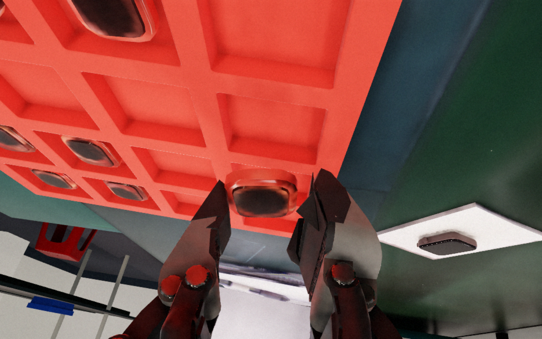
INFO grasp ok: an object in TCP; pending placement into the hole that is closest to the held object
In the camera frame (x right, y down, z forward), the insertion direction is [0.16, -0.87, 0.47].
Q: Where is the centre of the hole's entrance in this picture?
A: (271, 133)
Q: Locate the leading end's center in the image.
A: (262, 186)
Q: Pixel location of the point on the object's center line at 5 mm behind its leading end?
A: (261, 195)
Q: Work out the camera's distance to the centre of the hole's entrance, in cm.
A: 17.9 cm
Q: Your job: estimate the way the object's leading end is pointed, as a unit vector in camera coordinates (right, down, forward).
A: [0.02, -0.86, 0.51]
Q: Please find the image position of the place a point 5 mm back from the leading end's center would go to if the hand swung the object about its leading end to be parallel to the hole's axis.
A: (260, 195)
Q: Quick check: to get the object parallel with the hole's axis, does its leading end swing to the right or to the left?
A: Right
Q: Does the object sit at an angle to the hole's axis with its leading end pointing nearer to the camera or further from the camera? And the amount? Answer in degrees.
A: Further, 3 degrees
